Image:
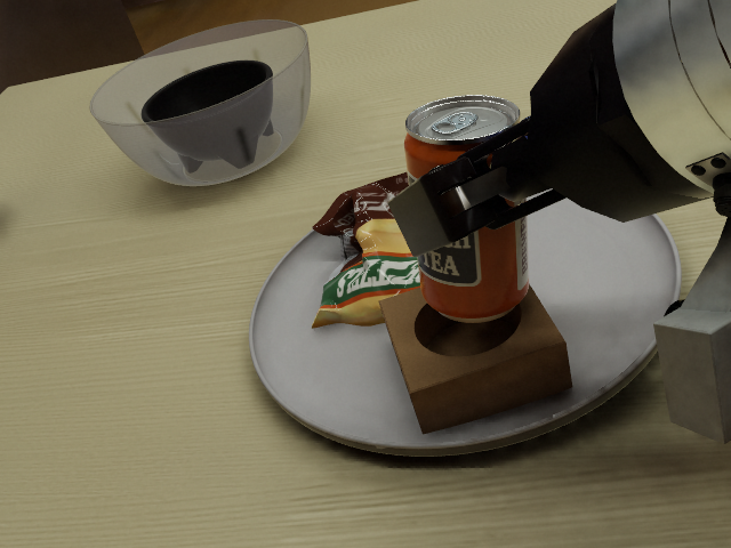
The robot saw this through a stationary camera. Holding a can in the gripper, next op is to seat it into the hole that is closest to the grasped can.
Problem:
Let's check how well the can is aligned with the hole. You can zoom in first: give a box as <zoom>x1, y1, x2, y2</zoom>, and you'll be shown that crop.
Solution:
<zoom>320, 60, 660, 400</zoom>
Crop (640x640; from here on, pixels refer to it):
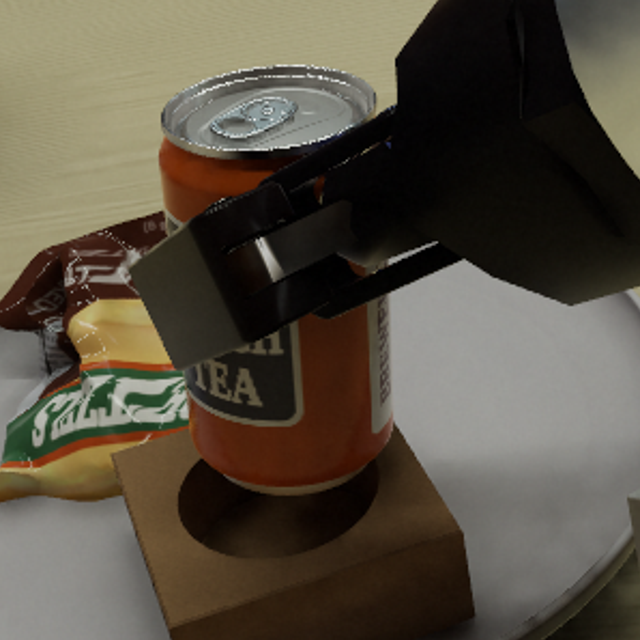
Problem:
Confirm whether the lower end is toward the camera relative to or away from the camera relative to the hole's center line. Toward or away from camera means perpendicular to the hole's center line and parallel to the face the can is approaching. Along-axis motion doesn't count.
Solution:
Away
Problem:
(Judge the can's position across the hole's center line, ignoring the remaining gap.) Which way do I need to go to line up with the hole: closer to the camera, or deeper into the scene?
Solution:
Closer to the camera.
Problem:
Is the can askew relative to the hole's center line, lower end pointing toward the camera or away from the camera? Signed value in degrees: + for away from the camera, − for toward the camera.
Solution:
-3.2
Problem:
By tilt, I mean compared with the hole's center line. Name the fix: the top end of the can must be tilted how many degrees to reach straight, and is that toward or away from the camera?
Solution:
3.2 degrees toward the camera
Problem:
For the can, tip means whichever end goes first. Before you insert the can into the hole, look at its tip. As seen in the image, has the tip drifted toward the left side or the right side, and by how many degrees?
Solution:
The left side, 7.0 degrees
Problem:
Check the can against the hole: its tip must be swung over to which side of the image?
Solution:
Right
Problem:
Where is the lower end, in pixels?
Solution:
[292, 448]
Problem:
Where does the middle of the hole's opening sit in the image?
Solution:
[276, 487]
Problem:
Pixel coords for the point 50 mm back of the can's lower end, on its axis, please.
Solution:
[281, 296]
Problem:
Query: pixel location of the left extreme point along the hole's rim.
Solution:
[177, 509]
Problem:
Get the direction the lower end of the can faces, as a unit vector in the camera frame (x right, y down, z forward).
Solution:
[0.13, 0.83, 0.54]
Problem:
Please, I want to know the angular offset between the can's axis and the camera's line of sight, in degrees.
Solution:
54.9°
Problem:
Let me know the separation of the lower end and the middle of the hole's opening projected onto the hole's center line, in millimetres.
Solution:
6.2 mm
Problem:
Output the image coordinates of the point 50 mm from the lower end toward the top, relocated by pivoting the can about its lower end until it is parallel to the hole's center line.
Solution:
[260, 306]
